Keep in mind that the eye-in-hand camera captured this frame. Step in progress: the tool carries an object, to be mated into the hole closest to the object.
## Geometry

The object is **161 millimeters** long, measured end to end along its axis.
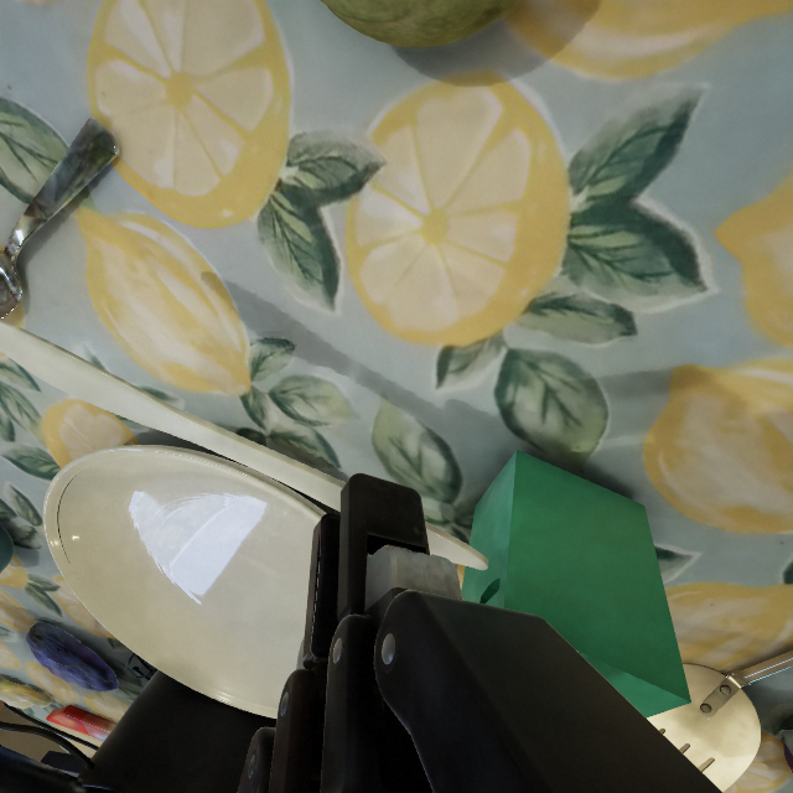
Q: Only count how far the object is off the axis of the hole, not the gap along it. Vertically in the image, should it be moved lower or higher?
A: Lower
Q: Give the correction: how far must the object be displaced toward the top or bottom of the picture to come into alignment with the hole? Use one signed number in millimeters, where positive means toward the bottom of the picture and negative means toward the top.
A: +6.7 mm
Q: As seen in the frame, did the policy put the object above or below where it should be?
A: Above
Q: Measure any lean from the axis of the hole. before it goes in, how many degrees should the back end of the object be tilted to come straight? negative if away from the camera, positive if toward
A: -11°
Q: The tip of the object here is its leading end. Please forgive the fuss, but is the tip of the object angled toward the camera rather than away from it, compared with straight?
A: No
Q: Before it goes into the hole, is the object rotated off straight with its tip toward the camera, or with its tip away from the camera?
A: It's rotated with its tip away from the camera.
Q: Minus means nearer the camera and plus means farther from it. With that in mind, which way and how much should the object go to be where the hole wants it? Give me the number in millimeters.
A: +5.8 mm
